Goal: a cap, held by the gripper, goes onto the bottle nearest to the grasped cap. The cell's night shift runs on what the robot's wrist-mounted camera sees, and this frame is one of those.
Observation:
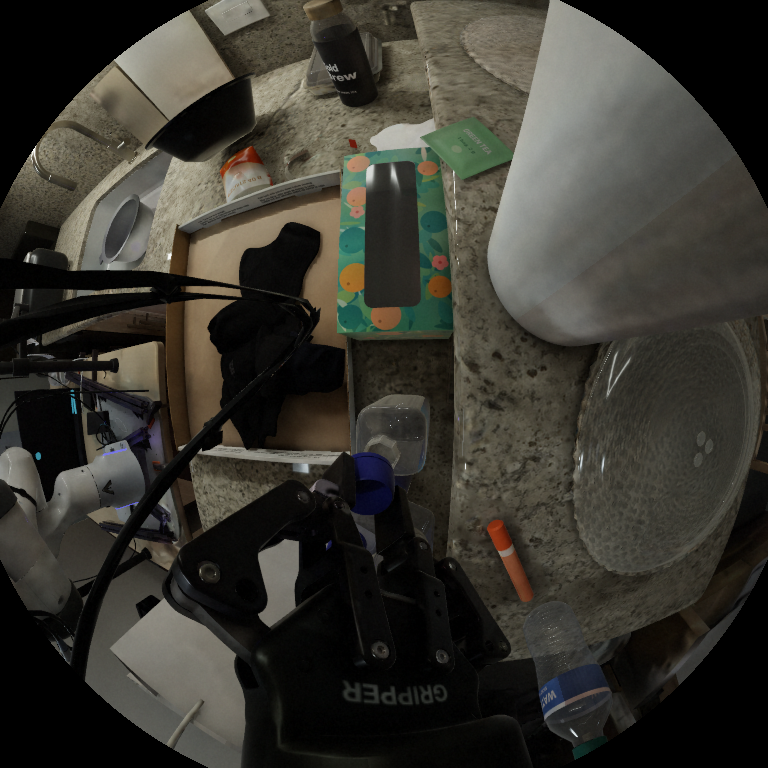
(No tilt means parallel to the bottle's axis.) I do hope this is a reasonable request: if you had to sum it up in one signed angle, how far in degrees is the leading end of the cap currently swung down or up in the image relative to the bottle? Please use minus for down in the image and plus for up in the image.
+16°
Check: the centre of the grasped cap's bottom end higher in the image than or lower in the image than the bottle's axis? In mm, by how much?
2.1 mm higher
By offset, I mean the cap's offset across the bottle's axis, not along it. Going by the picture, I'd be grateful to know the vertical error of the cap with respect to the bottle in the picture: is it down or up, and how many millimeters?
Up, 2.1 mm
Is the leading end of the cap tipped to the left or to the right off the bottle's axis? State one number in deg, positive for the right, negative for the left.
-15
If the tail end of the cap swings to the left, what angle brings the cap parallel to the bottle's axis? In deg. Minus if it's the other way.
+15
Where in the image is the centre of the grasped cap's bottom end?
[366, 474]
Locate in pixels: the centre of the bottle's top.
[379, 458]
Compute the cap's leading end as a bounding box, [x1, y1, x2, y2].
[338, 451, 393, 494]
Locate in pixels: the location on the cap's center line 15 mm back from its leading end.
[367, 490]
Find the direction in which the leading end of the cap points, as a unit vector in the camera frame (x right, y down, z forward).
[-0.09, -0.32, 0.94]
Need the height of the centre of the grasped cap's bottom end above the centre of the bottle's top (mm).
36.5
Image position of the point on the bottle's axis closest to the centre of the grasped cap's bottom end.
[366, 477]
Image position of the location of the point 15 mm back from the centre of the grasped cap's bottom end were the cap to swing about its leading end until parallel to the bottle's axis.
[359, 483]
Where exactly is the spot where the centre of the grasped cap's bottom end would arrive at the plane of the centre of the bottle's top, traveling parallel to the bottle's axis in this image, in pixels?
[378, 455]
